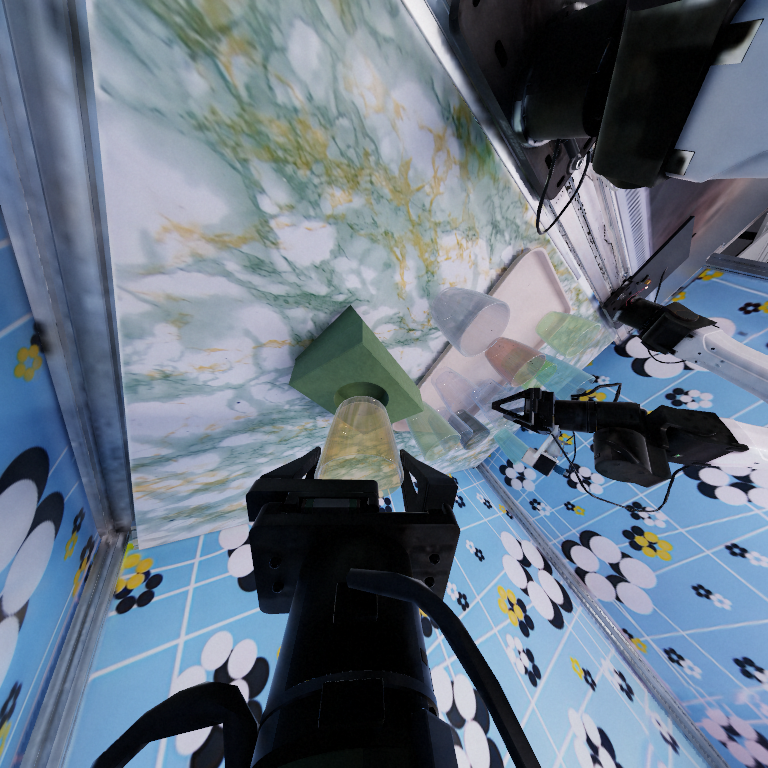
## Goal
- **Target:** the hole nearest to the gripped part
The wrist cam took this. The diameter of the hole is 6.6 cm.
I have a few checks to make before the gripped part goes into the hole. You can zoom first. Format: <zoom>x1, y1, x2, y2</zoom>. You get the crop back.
<zoom>270, 350, 450, 530</zoom>
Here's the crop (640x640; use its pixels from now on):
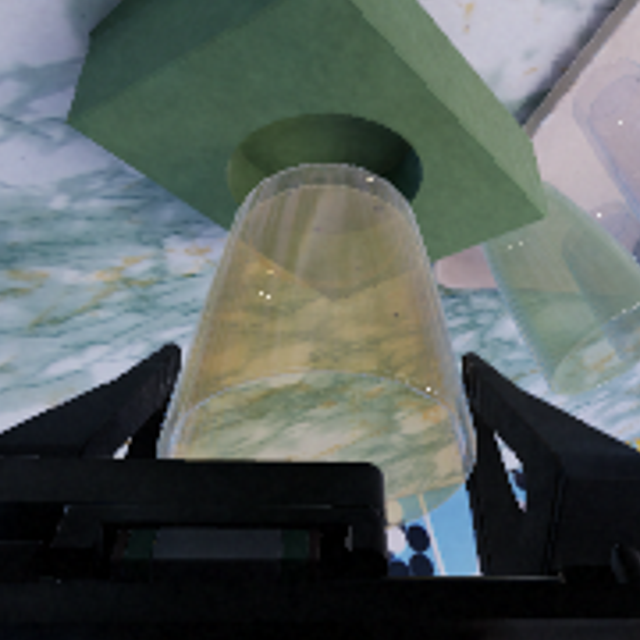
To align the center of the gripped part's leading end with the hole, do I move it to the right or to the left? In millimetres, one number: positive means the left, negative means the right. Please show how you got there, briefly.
Leading end at [325, 227], hole at [325, 179]
Gap along the axis ≈ 24.2 mm
Pushed straight in, it lands at [326, 167]
Its miss has a component of 0.6 px to the right
Scale that way ≈ 2.99 px/mm
Offset = 0.6 / 2.99 = 0.2 mm
Answer: 0.2
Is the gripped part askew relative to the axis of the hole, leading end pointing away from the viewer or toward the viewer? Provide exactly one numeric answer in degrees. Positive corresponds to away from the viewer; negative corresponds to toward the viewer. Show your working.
If it were straight, the gripped part would be seen about 55° from end-on
It's seen about 45° from end-on
Its rear end leans 55 - 45 = 10° toward the viewer, so its leading end points away from the viewer
Answer: 10
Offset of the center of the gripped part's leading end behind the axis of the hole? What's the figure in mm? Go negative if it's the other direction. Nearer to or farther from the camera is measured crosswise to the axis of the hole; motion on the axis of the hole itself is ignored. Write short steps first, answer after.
Leading end at [325, 227], hole at [325, 179]
Gap along the axis ≈ 24.2 mm
Pushed straight in, it lands at [326, 167]
Its miss has a component of 12.3 px toward the viewer
Scale that way ≈ 1.86 px/mm
Offset = 12.3 / 1.86 = 6.6 mm
Answer: -6.6
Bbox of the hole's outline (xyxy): [226, 113, 422, 234]
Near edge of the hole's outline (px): [325, 113]
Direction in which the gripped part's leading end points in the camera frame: [-0.07, -0.60, 0.80]
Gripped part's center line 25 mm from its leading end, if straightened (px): [325, 298]
